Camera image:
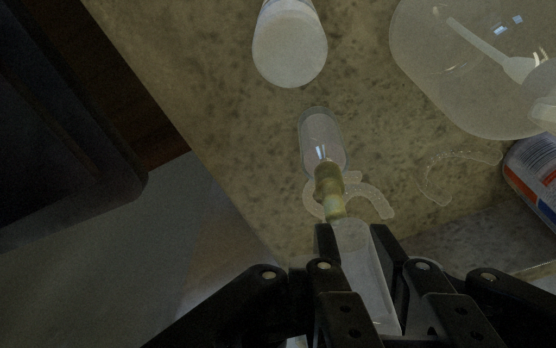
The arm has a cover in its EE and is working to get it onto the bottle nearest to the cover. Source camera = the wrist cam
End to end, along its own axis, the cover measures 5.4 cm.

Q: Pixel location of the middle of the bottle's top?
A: (336, 219)
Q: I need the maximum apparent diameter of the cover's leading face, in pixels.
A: 47
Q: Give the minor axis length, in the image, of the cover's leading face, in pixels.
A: 35
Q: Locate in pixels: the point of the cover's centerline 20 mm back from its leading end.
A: (354, 266)
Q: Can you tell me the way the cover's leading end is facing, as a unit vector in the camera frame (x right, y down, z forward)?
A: [0.01, -0.50, 0.87]
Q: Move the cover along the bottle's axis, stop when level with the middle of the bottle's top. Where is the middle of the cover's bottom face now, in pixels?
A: (338, 195)
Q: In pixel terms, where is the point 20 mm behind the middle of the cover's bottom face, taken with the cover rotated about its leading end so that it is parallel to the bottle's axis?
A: (354, 268)
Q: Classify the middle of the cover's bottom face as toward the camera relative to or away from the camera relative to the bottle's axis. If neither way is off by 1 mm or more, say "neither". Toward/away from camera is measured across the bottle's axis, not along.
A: Toward
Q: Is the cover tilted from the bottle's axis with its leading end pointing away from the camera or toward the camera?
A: Away
